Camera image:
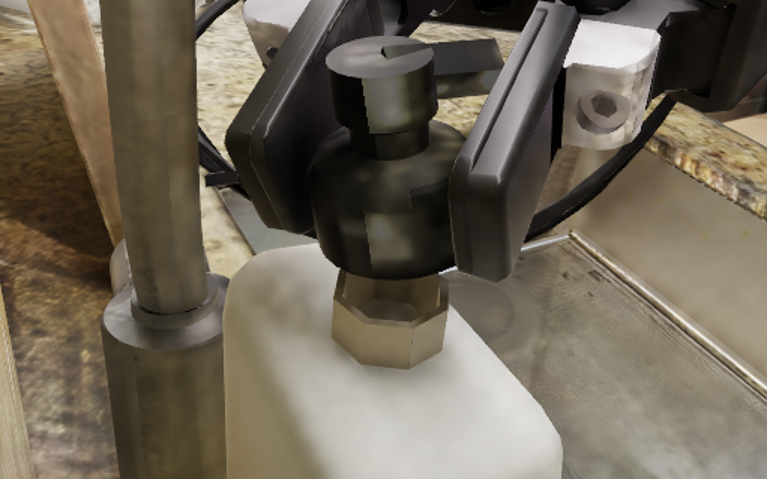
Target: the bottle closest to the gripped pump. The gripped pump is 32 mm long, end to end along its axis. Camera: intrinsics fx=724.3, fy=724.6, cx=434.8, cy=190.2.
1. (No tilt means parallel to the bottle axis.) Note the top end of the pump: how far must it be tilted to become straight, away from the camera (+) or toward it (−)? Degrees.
6°
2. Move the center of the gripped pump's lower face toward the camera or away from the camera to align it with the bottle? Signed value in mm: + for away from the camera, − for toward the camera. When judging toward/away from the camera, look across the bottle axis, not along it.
0
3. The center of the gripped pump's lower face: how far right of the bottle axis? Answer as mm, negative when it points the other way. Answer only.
0
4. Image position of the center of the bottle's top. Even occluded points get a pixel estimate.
[392, 289]
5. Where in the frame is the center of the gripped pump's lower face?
[401, 233]
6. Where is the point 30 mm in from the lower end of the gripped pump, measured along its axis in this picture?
[380, 58]
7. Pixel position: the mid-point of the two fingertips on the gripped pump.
[369, 218]
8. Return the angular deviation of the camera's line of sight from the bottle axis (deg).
52 deg
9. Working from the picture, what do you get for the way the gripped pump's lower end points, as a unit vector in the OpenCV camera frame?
[0.07, 0.81, 0.59]
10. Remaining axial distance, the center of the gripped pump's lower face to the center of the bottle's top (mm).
11 mm
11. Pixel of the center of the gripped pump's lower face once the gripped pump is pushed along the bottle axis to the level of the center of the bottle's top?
[395, 289]
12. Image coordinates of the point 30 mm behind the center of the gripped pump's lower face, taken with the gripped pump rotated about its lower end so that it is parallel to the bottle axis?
[421, 50]
